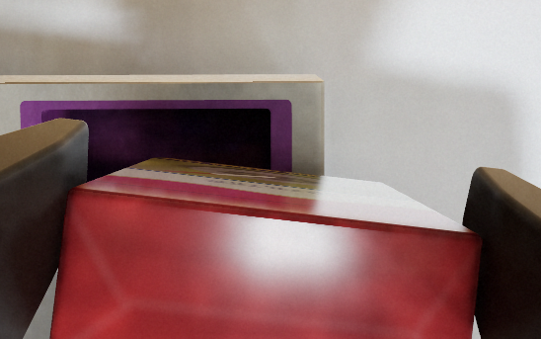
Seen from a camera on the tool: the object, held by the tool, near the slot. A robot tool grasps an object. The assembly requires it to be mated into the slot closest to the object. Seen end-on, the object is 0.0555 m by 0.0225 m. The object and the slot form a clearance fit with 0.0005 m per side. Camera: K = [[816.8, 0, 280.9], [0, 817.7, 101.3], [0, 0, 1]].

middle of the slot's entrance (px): [156, 156]
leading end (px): [264, 216]
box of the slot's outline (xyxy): [41, 108, 271, 203]
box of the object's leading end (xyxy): [142, 155, 385, 276]
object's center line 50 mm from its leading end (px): [265, 250]
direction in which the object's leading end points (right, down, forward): [-0.02, 0.02, 1.00]
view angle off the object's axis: 7°
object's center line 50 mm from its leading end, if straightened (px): [261, 276]
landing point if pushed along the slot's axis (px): [264, 208]
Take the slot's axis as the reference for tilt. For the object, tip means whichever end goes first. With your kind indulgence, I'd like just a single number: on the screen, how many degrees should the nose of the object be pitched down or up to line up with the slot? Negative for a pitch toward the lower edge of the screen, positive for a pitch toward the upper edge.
+5°
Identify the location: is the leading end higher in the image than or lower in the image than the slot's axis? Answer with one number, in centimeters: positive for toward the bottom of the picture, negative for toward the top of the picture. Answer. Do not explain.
1.32
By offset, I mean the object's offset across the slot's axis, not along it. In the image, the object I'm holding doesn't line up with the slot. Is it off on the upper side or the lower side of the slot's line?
lower
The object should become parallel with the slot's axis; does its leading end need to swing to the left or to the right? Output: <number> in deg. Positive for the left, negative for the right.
-1
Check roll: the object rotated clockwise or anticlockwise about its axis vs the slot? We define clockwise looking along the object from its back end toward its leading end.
clockwise
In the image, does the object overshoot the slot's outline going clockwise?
Yes.
